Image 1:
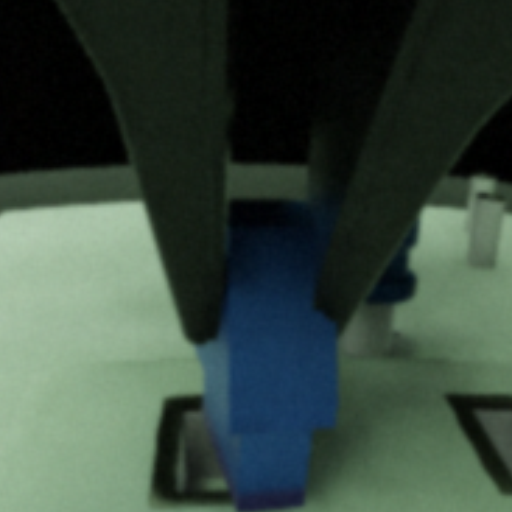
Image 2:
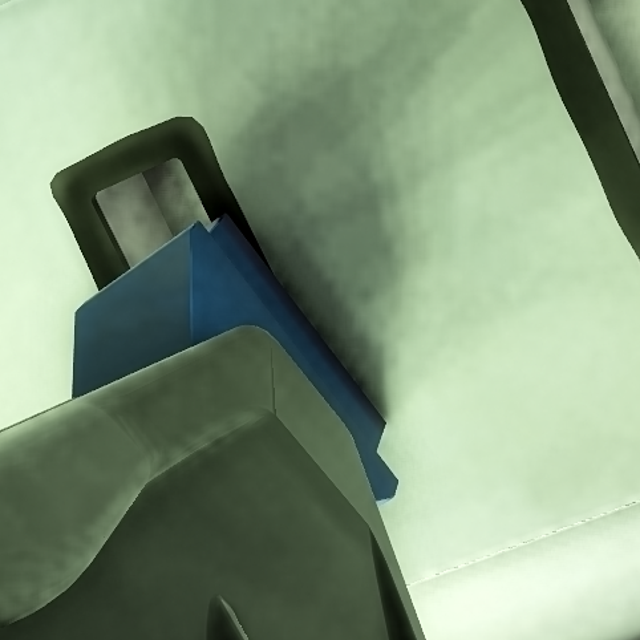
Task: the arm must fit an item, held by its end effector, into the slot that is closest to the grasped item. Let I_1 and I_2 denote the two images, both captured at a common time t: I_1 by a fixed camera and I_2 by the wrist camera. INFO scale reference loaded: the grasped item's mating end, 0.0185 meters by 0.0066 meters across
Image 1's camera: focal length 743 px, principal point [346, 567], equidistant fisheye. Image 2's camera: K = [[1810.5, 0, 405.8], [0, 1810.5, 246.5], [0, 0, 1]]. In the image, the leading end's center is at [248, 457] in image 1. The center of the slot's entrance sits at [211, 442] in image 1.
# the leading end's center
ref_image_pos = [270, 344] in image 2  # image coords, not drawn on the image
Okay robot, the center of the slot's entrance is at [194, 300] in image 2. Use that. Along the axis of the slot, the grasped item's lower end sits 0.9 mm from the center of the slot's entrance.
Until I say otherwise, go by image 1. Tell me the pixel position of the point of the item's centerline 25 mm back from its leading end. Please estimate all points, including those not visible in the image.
[267, 222]

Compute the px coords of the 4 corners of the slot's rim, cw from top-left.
[181, 404], [243, 402], [248, 490], [173, 492]

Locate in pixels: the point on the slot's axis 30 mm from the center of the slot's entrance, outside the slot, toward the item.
[209, 167]

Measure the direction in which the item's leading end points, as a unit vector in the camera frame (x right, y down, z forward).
[-0.13, 0.75, 0.65]

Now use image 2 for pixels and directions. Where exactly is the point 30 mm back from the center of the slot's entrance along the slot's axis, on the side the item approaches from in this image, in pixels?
[33, 453]

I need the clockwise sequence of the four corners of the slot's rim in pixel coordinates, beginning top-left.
[87, 195], [179, 154], [301, 404], [209, 440]

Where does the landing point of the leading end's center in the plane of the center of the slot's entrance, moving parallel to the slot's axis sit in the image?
[273, 340]

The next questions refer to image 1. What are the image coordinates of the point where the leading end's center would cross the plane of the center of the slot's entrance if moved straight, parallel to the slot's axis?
[248, 464]

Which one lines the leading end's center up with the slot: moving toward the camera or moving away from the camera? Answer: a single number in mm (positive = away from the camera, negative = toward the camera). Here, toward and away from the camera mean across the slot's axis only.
4.8

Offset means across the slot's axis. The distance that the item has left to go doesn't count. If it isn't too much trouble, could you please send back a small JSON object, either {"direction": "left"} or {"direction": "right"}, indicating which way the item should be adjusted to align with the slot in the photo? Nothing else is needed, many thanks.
{"direction": "left"}

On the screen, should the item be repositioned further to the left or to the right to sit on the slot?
It should be repositioned further to the left.

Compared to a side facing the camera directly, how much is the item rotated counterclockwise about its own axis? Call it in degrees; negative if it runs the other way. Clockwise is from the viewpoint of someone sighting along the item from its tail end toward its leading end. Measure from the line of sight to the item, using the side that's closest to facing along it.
15.1

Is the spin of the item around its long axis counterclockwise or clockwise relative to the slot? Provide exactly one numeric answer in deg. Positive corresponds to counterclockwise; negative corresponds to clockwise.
11.1

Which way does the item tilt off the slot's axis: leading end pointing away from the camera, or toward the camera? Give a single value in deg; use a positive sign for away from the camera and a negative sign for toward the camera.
2.6
